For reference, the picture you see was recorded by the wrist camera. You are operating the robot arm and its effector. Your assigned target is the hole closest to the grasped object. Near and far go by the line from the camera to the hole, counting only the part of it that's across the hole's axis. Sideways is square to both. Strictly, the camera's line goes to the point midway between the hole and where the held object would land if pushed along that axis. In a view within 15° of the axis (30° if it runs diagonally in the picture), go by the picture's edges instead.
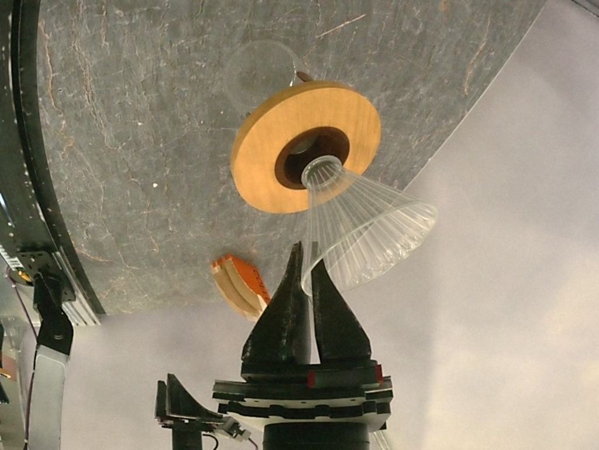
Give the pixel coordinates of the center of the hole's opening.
(313, 161)

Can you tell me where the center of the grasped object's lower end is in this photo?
(321, 172)

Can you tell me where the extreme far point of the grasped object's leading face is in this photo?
(328, 183)

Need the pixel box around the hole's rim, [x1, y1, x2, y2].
[284, 135, 341, 183]

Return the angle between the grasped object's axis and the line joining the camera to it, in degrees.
50°

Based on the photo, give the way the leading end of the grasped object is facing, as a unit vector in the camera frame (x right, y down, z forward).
[-0.37, -0.76, 0.54]

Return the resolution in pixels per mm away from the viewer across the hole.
0.9

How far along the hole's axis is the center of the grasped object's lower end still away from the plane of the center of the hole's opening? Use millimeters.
4.3 mm

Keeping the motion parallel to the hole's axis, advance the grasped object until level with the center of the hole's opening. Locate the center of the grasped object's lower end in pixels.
(318, 168)

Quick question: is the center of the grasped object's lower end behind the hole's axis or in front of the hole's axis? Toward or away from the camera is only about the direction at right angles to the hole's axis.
Behind

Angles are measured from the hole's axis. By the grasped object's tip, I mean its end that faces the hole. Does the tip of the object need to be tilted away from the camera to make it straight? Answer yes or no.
no

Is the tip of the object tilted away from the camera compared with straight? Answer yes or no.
yes
